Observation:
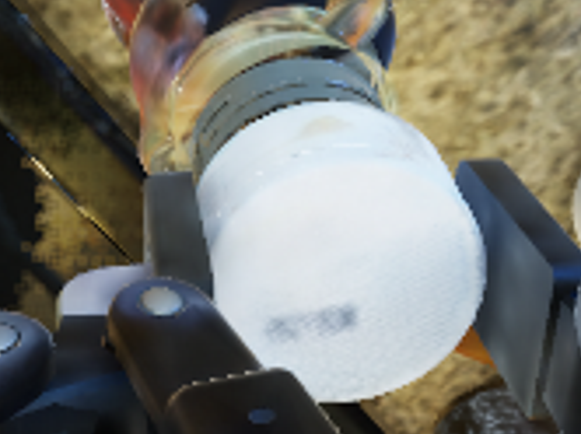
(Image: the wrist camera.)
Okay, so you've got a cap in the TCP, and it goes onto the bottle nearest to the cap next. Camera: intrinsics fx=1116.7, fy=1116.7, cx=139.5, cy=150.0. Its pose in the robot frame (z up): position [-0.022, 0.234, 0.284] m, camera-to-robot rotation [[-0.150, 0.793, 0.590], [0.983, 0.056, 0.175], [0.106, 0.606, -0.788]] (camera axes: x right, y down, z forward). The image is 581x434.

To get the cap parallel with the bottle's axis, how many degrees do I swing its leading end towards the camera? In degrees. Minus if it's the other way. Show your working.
Leading end at [320, 223]
10 mm back along its center line: [333, 256]
If it were straight, that would be at [336, 268]
The difference has a component of 11.3 px nearer to the camera
At about 4.81 px/mm, that's 11.3 / 4.81 = 2.3 mm
Its rear end leans asin(2.3 / 10) = 13° that way, so its leading end points further from the camera
Answer: 13
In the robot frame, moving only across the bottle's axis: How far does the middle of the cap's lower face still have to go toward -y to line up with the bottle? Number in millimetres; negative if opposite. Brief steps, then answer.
Move to the right ≈ -0.6 mm, along [-0.48, 0.88, 0.00]
Move further from the camera ≈ 2.9 mm, along [0.88, 0.48, 0.00]
y: -0.6 × 0.88 + 2.9 × 0.48 = 0.9 mm
Answer: -0.9
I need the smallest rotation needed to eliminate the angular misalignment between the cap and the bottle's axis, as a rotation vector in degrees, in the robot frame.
[-6, 12, 0]
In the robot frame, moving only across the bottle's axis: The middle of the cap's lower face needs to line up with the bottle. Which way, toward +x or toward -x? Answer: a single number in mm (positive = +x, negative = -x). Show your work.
Move to the right ≈ -0.6 mm, along [-0.48, 0.88, 0.00]
Move further from the camera ≈ 2.9 mm, along [0.88, 0.48, 0.00]
x: -0.6 × -0.48 + 2.9 × 0.88 = 2.8 mm
Answer: 2.8
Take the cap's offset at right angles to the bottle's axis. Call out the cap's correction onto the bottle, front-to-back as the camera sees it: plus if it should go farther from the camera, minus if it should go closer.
+2.9 mm
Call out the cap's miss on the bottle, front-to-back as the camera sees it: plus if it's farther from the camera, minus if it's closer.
-2.9 mm
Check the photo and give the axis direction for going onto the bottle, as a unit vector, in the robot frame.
[0.00, 0.00, -1.00]
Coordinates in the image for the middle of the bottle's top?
[301, 179]
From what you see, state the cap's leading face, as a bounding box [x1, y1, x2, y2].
[188, 99, 452, 335]
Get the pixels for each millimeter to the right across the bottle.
6.1
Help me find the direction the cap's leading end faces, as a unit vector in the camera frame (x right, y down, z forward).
[-0.03, -0.42, 0.91]
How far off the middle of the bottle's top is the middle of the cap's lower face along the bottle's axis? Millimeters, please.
14.4 mm
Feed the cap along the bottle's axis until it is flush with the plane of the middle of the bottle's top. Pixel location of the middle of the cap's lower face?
[300, 165]
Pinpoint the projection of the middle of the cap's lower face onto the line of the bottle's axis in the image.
[321, 237]
